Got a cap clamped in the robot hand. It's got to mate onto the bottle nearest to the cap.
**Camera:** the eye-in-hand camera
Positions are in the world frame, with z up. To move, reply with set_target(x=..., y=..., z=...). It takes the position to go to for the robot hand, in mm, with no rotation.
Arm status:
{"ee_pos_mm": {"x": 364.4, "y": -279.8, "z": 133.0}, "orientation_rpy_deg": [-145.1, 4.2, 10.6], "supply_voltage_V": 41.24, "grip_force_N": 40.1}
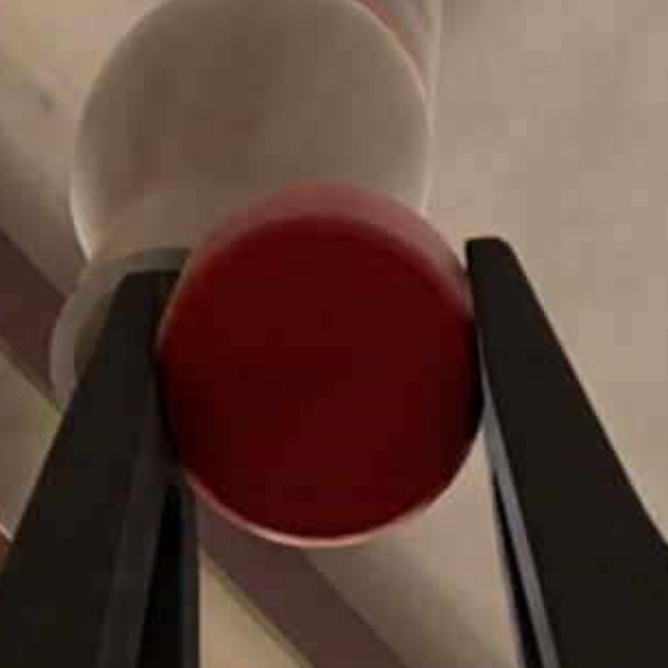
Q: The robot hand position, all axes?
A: {"x": 364.4, "y": -279.8, "z": 133.0}
